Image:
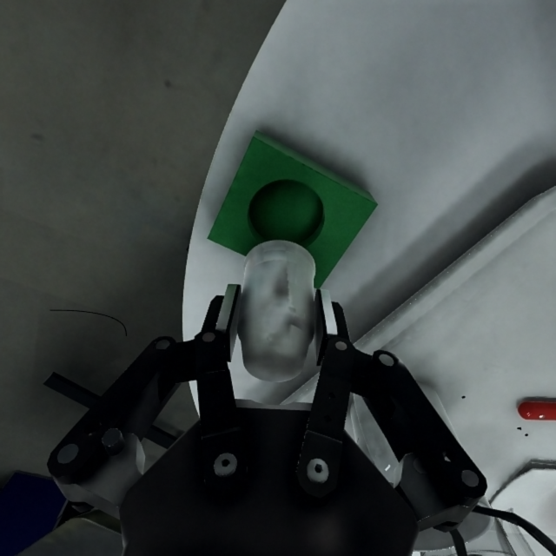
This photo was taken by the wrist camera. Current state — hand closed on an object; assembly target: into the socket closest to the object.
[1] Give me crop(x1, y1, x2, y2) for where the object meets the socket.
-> crop(170, 150, 440, 420)
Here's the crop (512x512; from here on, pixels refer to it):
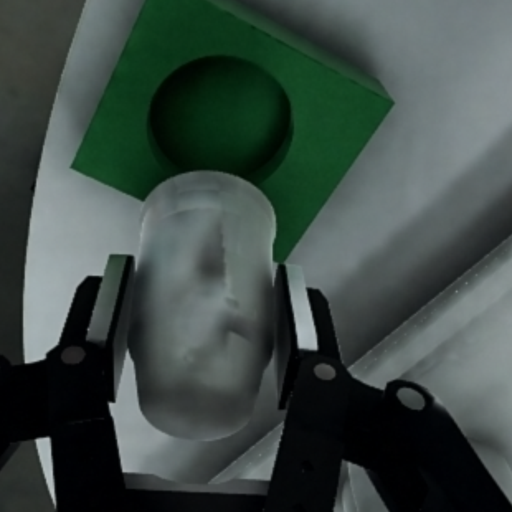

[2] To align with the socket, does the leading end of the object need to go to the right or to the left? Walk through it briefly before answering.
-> Leading end at (207, 223), socket at (219, 129)
Gap along the axis ≈ 9.4 mm
Pushed straight in, it lands at (208, 209)
Its miss has a component of 10.9 px to the left
Scale that way ≈ 3.08 px/mm
Offset = 10.9 / 3.08 = 3.5 mm
So: Right

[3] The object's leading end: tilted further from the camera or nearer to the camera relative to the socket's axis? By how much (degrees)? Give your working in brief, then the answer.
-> If it were straight, the object would be seen about 30° from end-on
It's seen about 42° from end-on
Its tail end leans 42 - 30 = 12° further from the camera, so its leading end points nearer to the camera
So: 12° nearer

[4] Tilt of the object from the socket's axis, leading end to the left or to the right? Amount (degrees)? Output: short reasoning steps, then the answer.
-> Leading end at (207, 223)
50 mm back along its center line: (200, 348)
If it were straight, that would be at (205, 319)
The difference has a component of 5.0 px to the left
At about 3.81 px/mm, that's 5.0 / 3.81 = 1.3 mm
Its tail end leans asin(1.3 / 50) = 1° that way, so its leading end points to the right
So: 1° right

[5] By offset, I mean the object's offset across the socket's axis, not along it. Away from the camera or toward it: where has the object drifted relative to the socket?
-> Away from it
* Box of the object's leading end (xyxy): [140, 168, 275, 270]
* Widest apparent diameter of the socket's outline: 147 px
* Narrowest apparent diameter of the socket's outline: 139 px
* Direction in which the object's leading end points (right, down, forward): [0.04, -0.69, 0.73]
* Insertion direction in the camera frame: [0.02, -0.52, 0.85]
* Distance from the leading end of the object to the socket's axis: 28.8 mm
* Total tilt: 12°
